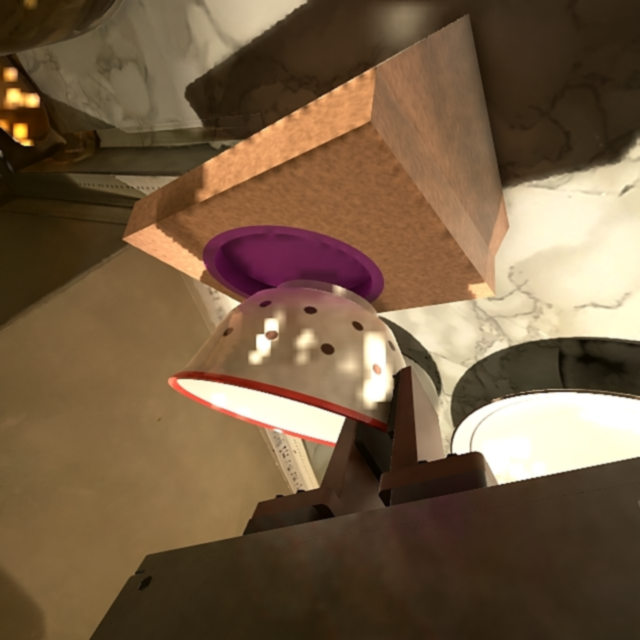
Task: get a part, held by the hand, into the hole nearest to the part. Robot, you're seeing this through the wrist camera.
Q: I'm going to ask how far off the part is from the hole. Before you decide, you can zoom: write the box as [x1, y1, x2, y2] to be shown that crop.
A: [70, 210, 450, 590]
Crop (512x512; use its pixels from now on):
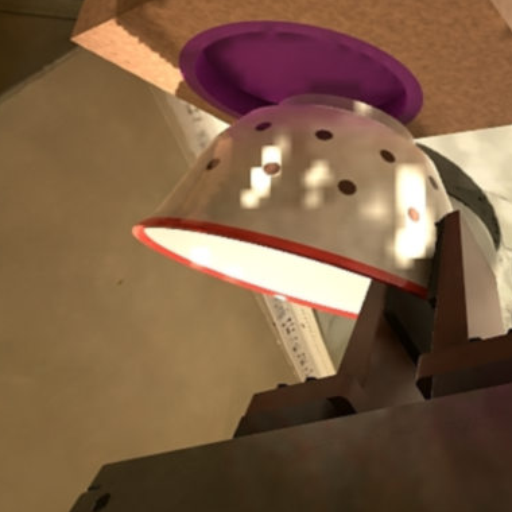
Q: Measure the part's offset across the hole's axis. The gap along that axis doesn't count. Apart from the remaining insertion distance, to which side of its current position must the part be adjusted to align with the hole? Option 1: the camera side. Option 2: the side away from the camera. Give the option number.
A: 1
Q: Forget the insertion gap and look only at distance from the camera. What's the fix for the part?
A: Move it toward the camera.
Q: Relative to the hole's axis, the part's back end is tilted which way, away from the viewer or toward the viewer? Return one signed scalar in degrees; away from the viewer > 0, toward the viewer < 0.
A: -1
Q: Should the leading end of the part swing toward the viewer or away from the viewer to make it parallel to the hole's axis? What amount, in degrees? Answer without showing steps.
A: 1 degree toward
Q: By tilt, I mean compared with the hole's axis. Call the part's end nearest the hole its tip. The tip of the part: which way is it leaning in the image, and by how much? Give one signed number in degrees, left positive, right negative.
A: -7°
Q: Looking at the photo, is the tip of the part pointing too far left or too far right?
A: It's pointing too far right.
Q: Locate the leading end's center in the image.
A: (344, 131)
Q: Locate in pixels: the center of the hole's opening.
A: (301, 91)
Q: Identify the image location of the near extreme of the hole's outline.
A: (304, 34)
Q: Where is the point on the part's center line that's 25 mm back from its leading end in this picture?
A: (327, 191)
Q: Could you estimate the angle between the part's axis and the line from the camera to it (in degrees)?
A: 66
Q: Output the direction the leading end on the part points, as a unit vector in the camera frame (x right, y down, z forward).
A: [0.26, -0.89, 0.37]
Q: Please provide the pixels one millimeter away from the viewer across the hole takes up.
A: 1.2
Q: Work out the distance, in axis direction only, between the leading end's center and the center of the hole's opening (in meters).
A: 0.0063
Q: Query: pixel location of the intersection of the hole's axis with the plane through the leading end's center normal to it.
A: (298, 107)
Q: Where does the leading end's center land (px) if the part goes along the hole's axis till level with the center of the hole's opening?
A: (346, 116)
